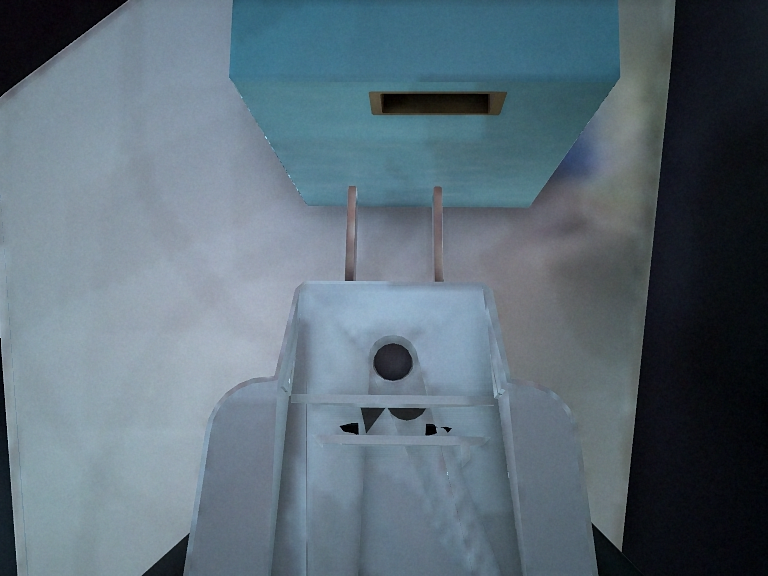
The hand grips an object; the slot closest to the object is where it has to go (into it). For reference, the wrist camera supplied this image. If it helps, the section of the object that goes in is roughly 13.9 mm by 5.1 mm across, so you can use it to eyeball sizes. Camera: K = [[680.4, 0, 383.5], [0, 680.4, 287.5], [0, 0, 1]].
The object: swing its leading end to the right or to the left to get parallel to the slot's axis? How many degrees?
right, 1 degree
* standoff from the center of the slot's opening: 11.9 mm
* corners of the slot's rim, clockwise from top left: [380, 93], [495, 93], [489, 113], [382, 113]
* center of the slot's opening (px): [436, 103]
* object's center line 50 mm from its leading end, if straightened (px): [389, 537]
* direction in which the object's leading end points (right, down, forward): [0.02, -0.94, 0.33]
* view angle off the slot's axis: 68 degrees
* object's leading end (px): [395, 193]
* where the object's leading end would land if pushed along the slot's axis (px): [396, 117]

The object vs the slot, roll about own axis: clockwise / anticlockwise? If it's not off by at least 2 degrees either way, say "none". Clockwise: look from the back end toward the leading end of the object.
none

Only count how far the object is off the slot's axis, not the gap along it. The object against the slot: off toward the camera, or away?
away

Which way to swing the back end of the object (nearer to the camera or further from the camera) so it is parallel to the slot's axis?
further
